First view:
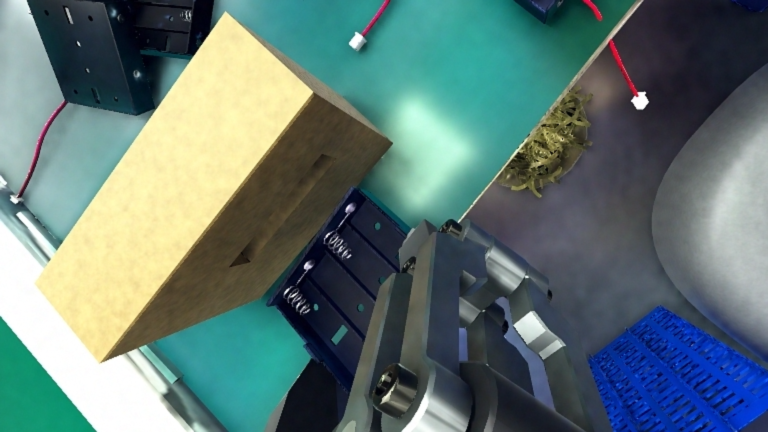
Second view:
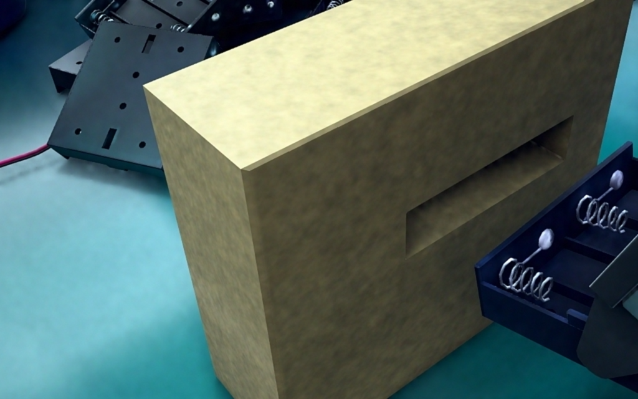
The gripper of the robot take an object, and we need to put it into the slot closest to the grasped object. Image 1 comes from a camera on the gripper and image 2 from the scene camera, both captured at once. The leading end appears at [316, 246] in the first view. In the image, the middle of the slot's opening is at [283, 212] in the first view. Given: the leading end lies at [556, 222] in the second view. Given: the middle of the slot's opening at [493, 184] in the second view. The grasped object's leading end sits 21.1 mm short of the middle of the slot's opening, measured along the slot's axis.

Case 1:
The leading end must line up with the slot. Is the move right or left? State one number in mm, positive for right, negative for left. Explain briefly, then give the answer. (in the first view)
Leading end at [316, 246], slot at [283, 212]
Gap along the axis ≈ 21.1 mm
Pushed straight in, it lands at [282, 212]
Its miss has a component of 0.6 px left
Scale that way ≈ 2.37 px/mm
Offset = 0.6 / 2.37 = 0.3 mm
=> 0.3
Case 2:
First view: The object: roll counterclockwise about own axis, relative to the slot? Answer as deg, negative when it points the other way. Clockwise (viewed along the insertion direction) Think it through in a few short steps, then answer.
Across its leading end, its midline runs from [276, 301] to [359, 187]
Matched to the slot, that would run from [274, 302] to [361, 187]
So it's rolled about 2° counterclockwise
=> 2
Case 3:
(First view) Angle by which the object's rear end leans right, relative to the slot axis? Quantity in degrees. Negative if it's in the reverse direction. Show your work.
Leading end at [316, 246]
30 mm back along its center line: [364, 296]
If it were straight, that would be at [367, 297]
The difference has a component of 1.4 px left
At about 2.54 px/mm, that's 1.4 / 2.54 = 0.6 mm
Its rear end leans asin(0.6 / 30) = 1° that way, so its leading end points right
=> -1
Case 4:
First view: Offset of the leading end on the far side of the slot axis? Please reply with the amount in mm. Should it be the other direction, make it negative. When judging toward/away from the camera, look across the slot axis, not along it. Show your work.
The first view: leading end at [316, 246], slot at [283, 212]
The second view: leading end at [556, 222], slot at [493, 184]
Let g be the gap along the axis, d the offset away from the first view's camera, and s the offset to the right in the first view
s ≈ -0.3 mm
In the first view it looks 19.7 mm out along the axis: 0.94 g + 0.34 d = 19.7
In the second view it looks -0.3 mm across the axis (down is positive): 0.9 d - 0.43 s = -0.3
Solving: g = 21.1 mm, d = -0.5 mm
=> -0.5
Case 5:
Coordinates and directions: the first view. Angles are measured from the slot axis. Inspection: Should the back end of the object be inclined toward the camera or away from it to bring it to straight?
The back end should be inclined 13° away from the camera.
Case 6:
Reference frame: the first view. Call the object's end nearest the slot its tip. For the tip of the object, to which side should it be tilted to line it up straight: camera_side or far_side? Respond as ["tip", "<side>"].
["tip", "camera_side"]
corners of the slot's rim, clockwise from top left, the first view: [321, 153], [336, 158], [250, 262], [228, 267]
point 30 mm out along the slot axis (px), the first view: [331, 261]
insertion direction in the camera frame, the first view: [-0.71, -0.68, 0.17]
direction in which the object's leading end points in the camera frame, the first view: [-0.68, -0.62, 0.39]
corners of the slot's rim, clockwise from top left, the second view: [406, 212], [574, 114], [565, 160], [405, 260]
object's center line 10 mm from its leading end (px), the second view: [591, 234]
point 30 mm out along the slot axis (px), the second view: [585, 242]
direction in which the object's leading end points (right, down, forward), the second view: [-0.62, -0.28, 0.73]
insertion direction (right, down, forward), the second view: [-0.60, -0.48, 0.63]
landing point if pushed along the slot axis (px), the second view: [493, 182]
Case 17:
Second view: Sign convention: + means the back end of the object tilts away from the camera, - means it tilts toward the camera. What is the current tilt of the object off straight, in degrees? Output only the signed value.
-7
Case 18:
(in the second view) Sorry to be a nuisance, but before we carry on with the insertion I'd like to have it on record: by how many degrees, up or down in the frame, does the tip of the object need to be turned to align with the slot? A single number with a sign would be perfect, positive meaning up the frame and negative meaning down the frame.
+11°
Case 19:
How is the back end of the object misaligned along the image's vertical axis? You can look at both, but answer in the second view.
Tilted up
